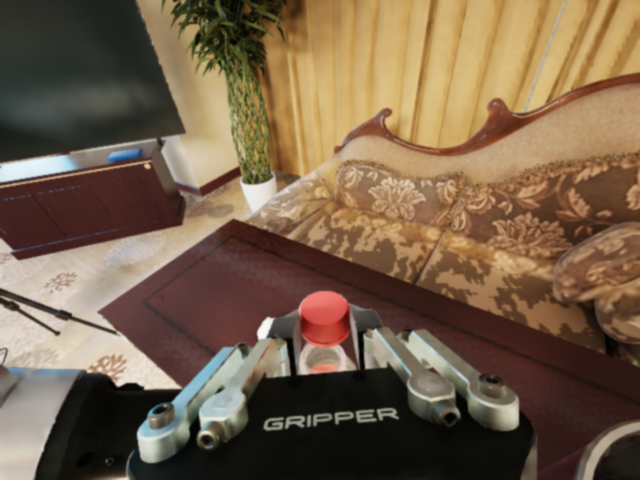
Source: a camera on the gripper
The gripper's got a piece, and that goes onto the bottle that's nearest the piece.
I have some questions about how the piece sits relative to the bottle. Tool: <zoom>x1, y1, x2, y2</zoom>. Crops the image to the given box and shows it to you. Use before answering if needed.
<zoom>260, 280, 410, 430</zoom>
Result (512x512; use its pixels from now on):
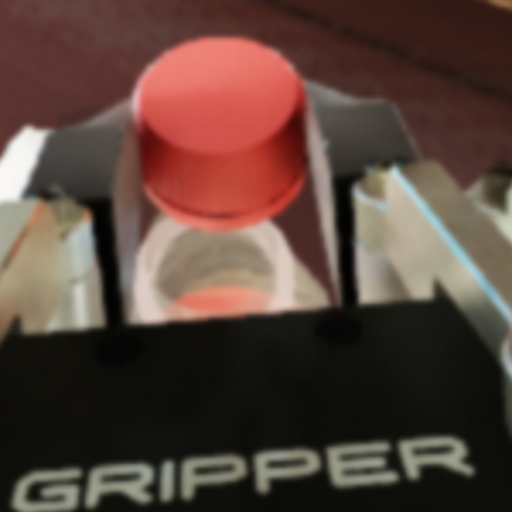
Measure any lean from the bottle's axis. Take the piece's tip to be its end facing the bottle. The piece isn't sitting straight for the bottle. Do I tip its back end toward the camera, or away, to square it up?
Toward
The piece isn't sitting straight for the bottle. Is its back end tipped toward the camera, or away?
Away
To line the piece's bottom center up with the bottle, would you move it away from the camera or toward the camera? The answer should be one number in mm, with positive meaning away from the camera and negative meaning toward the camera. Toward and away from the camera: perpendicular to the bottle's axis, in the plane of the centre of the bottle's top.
-5.3
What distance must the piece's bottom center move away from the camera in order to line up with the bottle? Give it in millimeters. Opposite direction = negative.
-5.3
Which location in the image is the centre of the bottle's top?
(213, 274)
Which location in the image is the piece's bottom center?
(223, 159)
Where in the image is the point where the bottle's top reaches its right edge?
(294, 263)
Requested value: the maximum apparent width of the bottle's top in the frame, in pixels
163 px
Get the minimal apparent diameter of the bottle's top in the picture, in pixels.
156 px
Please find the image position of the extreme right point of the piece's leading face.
(305, 150)
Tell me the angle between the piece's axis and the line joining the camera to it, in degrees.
41°
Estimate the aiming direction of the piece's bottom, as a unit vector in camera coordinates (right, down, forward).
[0.06, 0.85, 0.52]
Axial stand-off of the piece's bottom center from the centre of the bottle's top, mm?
30.7 mm
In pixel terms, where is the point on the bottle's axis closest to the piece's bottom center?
(202, 188)
